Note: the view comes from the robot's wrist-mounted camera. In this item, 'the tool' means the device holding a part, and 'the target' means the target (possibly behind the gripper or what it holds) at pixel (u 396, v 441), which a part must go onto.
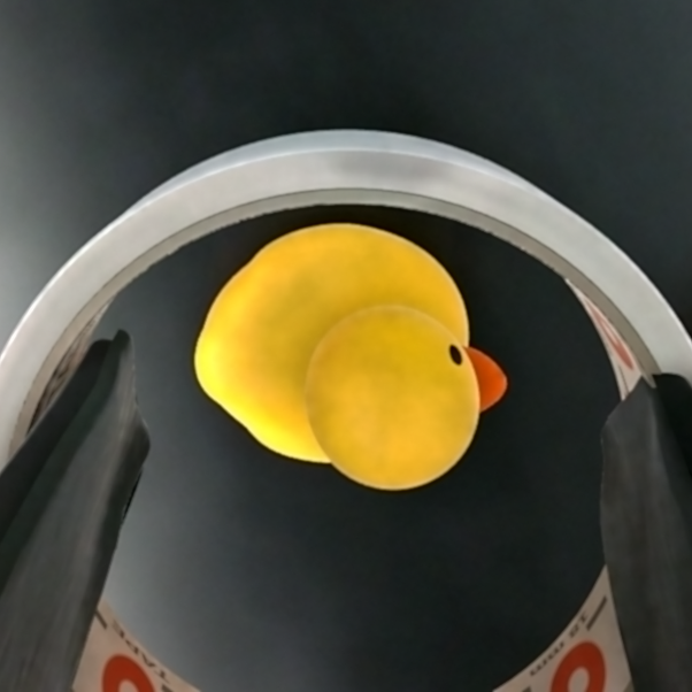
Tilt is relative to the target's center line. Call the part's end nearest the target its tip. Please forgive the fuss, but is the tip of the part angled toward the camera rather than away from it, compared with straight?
No
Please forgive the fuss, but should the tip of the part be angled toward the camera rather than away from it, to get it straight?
Yes
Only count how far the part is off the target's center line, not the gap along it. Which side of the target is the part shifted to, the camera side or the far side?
The camera side, 4.8 mm.
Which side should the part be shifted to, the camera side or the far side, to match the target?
The far side, 4.8 mm.
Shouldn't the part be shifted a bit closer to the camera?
No
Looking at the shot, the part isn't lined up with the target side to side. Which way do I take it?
Right
